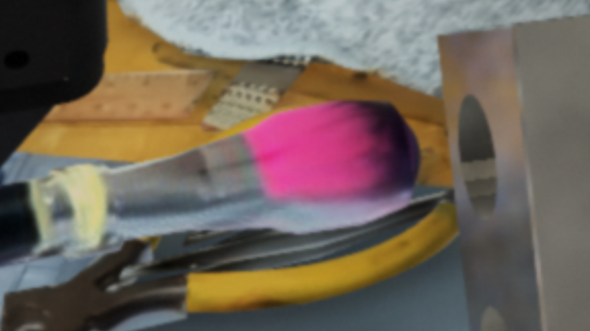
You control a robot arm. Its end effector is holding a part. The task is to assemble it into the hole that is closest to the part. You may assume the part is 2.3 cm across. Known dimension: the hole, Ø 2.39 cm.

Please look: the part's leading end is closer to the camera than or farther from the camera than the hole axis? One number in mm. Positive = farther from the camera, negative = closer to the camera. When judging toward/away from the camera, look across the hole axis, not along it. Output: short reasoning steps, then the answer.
Leading end at x=414, y=150, hole at x=476, y=157
Gap along the axis ≈ 12.7 mm
Pushed straight in, it lands at x=479, y=141
Its miss has a component of 5.2 px closer to the camera
Scale that way ≈ 1.47 px/mm
Offset = 5.2 / 1.47 = 3.5 mm
Final answer: -3.5

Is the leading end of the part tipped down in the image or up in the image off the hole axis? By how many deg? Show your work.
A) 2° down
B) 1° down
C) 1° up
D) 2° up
Leading end at x=414, y=150
50 mm back along its center line: x=144, y=199
If it were straight, that would be at x=142, y=188
The difference has a component of 11.8 px down in the image
At about 5.68 px/mm, that's 11.8 / 5.68 = 2.1 mm
Its back end leans asin(2.1 / 50) = 2° that way, so its leading end points up in the image
Final answer: D

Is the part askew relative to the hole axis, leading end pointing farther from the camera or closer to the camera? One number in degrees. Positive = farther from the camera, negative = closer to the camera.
+3

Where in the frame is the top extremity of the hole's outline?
x=468, y=93

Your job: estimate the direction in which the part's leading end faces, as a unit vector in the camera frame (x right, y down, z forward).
[0.95, -0.18, 0.25]

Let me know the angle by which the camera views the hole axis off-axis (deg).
74°

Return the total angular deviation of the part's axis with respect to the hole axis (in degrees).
4°
